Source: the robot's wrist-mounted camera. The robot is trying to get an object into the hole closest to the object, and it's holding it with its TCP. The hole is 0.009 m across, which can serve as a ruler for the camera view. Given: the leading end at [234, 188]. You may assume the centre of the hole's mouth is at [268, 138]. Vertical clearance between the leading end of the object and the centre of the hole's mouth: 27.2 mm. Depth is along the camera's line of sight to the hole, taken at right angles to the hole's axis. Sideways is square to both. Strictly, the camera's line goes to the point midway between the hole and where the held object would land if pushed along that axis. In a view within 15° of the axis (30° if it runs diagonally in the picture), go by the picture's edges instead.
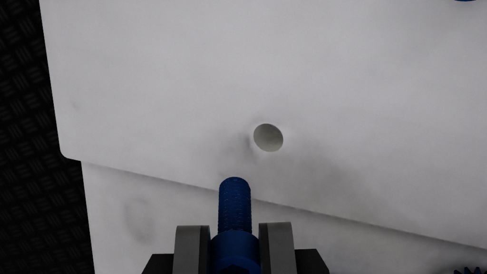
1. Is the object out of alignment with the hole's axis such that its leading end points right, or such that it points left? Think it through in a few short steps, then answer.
Leading end at [234, 188]
20 mm back along its center line: [234, 248]
If it were straight, that would be at [202, 232]
The difference has a component of 36.1 px right
At about 4.49 px/mm, that's 36.1 / 4.49 = 8.0 mm
Its tail end leans asin(8.0 / 20) = 24° that way, so its leading end points left
So: left
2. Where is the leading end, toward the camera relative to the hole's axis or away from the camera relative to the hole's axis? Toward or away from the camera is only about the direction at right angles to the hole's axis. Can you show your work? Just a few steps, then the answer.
Leading end at [234, 188], hole at [268, 138]
Gap along the axis ≈ 27.2 mm
Pushed straight in, it lands at [268, 143]
Its miss has a component of 3.9 px away from the camera
Scale that way ≈ 2.92 px/mm
Offset = 3.9 / 2.92 = 1.3 mm
So: away
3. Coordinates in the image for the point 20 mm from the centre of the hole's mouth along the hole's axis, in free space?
[244, 169]
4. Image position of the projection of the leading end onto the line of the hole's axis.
[234, 182]
